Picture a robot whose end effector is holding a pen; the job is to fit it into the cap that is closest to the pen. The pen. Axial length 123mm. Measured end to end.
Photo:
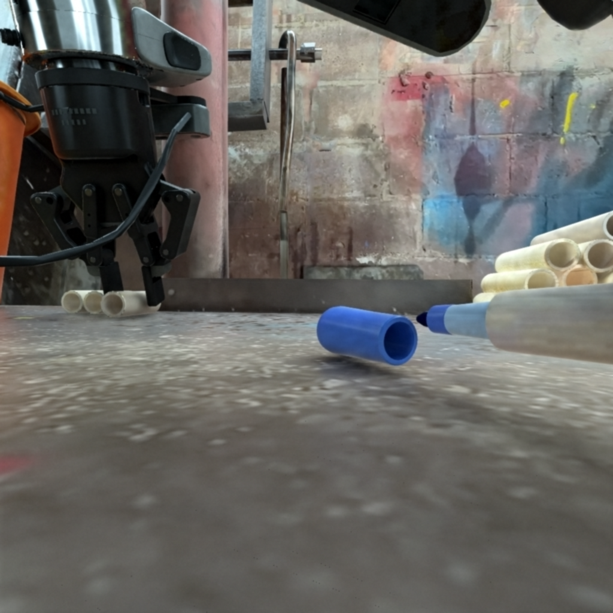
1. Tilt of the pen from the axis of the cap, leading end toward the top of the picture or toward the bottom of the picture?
Down
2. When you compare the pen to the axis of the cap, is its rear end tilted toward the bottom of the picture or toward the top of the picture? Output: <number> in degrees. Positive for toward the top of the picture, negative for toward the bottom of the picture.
+3
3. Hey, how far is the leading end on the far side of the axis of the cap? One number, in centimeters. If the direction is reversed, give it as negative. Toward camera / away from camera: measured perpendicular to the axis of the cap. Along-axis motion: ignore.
+0.27
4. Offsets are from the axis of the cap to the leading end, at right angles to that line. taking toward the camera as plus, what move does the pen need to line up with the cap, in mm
+2.7 mm
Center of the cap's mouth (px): (399, 340)
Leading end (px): (417, 318)
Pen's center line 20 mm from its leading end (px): (477, 320)
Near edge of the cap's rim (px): (383, 339)
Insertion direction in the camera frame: [-0.45, -0.04, 0.89]
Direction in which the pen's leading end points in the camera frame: [-0.47, 0.01, 0.88]
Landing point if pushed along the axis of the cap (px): (409, 318)
